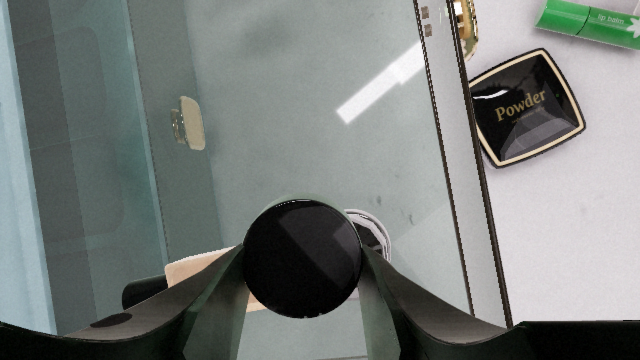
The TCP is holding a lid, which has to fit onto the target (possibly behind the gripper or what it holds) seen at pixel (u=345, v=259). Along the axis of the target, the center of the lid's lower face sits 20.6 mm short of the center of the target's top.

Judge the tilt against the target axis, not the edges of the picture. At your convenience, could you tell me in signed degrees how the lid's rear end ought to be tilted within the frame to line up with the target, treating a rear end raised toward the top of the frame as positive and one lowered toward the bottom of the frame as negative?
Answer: +5°
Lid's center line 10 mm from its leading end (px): (302, 253)
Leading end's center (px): (303, 246)

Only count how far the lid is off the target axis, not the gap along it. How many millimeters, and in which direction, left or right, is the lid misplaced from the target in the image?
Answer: 15 mm, left

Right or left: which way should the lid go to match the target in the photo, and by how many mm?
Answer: Right, 15 mm

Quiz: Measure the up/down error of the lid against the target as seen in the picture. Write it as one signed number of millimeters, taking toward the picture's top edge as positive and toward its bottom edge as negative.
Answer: +9 mm

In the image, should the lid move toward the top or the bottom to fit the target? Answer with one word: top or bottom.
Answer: bottom

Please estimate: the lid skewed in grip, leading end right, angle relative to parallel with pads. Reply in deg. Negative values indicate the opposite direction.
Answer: 0
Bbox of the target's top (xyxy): [304, 217, 387, 301]
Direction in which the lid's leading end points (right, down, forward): [-0.01, -0.10, 1.00]
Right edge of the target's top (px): (388, 261)
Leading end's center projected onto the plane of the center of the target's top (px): (313, 238)
